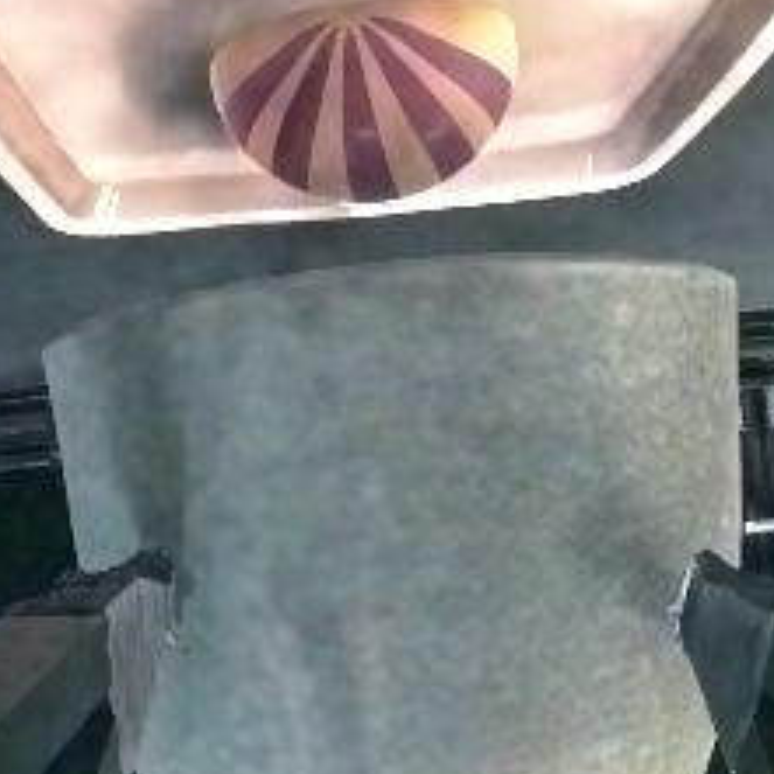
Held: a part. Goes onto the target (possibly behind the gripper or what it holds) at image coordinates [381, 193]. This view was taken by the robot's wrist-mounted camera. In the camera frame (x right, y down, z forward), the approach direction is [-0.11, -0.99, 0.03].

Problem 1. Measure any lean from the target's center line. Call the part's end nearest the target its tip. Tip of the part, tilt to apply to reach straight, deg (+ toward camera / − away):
-4.9°

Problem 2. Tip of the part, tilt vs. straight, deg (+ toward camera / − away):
4.9°

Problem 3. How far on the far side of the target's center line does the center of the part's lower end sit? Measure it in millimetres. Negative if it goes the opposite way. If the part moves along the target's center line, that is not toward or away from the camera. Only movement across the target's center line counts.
5.8

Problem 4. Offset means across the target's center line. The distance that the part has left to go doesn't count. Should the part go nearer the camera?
Yes

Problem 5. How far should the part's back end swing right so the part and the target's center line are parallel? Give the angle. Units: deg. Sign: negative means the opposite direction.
1.2
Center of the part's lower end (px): (392, 313)
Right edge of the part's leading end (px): (725, 288)
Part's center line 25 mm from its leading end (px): (405, 450)
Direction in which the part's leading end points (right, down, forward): [-0.09, -0.99, -0.06]
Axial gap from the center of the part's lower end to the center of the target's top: 21.2 mm
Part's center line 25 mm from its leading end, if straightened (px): (408, 449)
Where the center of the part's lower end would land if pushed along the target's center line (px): (379, 203)
